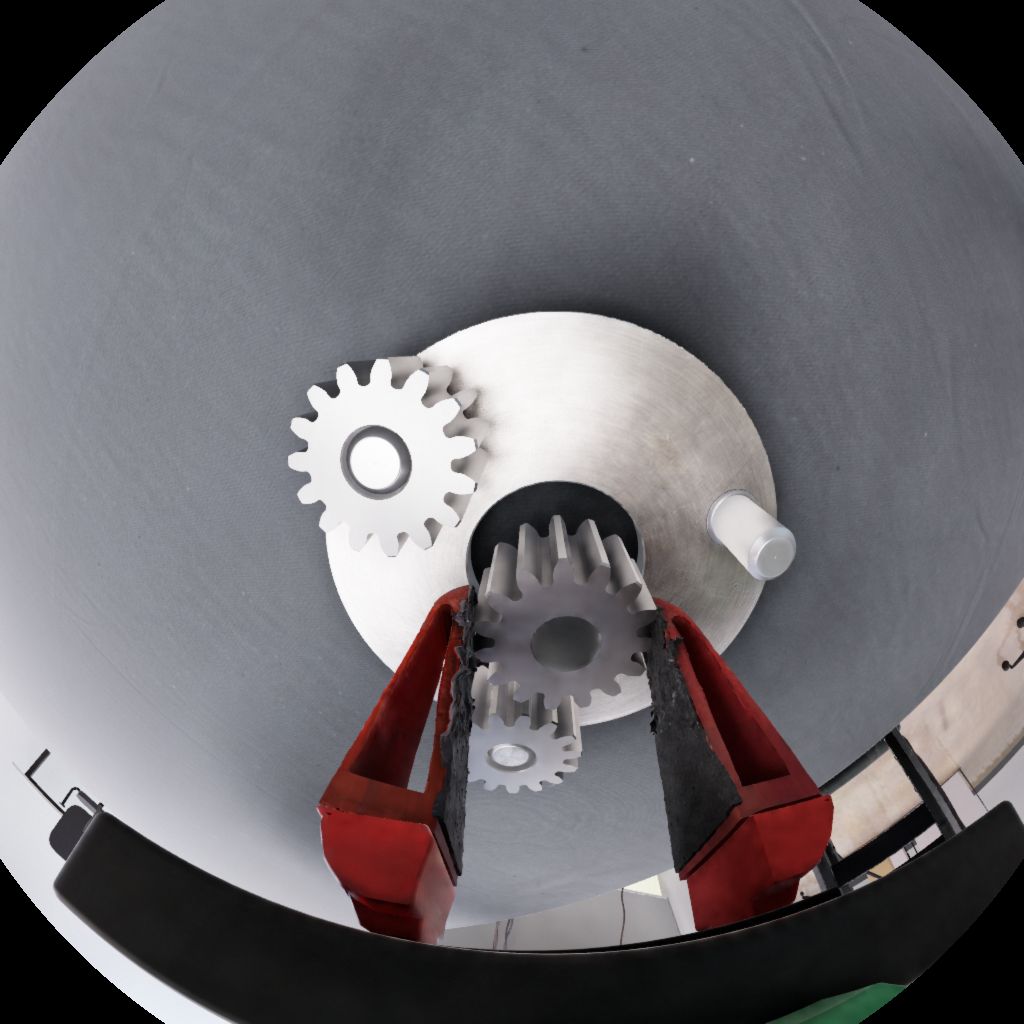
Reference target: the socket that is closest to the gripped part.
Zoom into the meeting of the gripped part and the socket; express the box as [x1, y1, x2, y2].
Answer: [390, 390, 750, 750]
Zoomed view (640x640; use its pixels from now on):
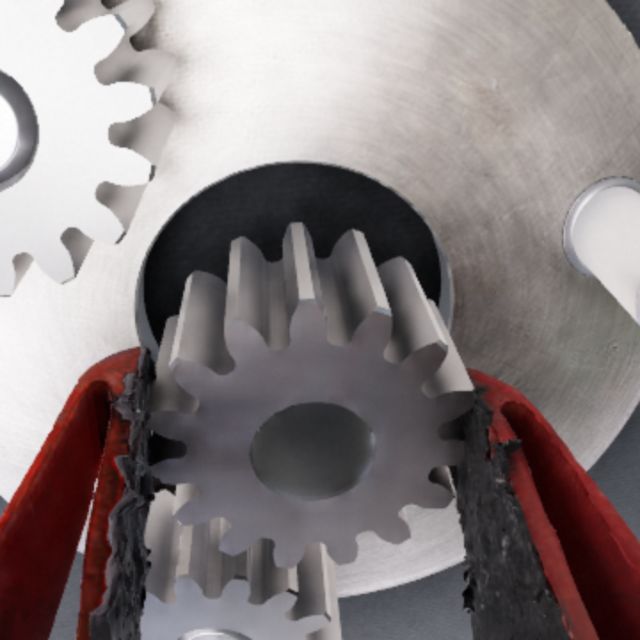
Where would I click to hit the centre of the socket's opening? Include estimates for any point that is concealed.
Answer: (295, 316)
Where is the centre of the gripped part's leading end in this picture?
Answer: (302, 352)
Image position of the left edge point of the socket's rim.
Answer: (138, 332)
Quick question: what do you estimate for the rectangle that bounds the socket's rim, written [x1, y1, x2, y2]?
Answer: [138, 165, 450, 441]
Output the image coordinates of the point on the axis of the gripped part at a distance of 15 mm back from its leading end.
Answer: (308, 407)
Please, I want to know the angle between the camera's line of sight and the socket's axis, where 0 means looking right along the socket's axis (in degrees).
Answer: 28
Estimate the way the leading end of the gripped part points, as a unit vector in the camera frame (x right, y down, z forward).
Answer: [0.05, -0.34, 0.94]
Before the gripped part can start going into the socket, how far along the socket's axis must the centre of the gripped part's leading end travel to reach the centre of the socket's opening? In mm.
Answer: 6.6 mm
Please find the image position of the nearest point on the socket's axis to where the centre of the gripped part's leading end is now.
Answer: (297, 337)
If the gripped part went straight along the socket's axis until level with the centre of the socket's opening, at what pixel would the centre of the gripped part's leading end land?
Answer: (300, 331)
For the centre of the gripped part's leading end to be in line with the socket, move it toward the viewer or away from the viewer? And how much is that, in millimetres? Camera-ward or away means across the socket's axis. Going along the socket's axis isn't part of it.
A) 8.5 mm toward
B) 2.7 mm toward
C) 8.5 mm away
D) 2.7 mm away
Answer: B
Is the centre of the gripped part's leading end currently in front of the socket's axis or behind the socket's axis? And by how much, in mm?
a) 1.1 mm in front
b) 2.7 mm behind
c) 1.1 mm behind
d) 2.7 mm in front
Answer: b
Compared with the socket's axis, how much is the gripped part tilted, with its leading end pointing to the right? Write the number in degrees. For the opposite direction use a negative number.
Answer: 0
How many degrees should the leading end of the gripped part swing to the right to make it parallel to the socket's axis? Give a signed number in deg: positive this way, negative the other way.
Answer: 0
